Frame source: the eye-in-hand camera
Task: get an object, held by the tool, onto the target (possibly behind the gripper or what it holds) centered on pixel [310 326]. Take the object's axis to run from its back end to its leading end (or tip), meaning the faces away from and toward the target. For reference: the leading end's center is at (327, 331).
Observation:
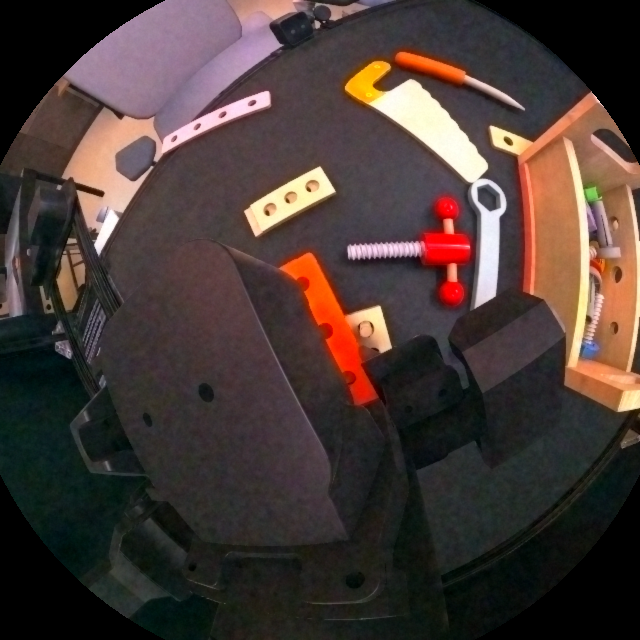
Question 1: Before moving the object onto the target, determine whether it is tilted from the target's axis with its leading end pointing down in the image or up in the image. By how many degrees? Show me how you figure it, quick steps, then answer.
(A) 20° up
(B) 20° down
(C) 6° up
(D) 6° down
Leading end at (327, 331)
10 mm back along its center line: (324, 332)
If it were straight, that would be at (325, 333)
The difference has a component of 1.5 px up in the image
At about 1.51 px/mm, that's 1.5 / 1.51 = 1.0 mm
Its back end leans asin(1.0 / 10) = 6° that way, so its leading end points down in the image
Answer: D
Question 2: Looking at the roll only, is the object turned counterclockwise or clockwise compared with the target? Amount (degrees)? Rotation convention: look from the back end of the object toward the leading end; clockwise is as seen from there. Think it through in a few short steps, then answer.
Across its leading end, its midline runs from (295, 263) to (361, 402)
Matched to the target, that would run from (297, 262) to (358, 403)
So it's rolled about 2° counterclockwise
Answer: counterclockwise, 2°
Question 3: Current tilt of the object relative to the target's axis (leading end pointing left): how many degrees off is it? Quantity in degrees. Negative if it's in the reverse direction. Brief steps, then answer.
Leading end at (327, 331)
10 mm back along its center line: (324, 332)
If it were straight, that would be at (325, 333)
The difference has a component of 1.2 px left
At about 1.51 px/mm, that's 1.2 / 1.51 = 0.8 mm
Its back end leans asin(0.8 / 10) = 5° that way, so its leading end points right
Answer: -5
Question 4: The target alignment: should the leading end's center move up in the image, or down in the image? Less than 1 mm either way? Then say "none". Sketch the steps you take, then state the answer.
Leading end at (327, 331), target at (310, 326)
Gap along the axis ≈ 25.4 mm
Pushed straight on, it lands at (332, 327)
Its miss has a component of 0.2 px down in the image
Scale that way ≈ 1.24 px/mm
Offset = 0.2 / 1.24 = 0.2 mm
Answer: none
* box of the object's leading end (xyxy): [277, 253, 381, 409]
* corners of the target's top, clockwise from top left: (266, 273), (299, 256), (356, 380), (321, 393)
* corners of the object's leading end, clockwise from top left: (277, 273), (313, 253), (381, 393), (341, 409)
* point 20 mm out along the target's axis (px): (304, 329)
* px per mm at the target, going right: 1.2
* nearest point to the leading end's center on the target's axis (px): (302, 330)
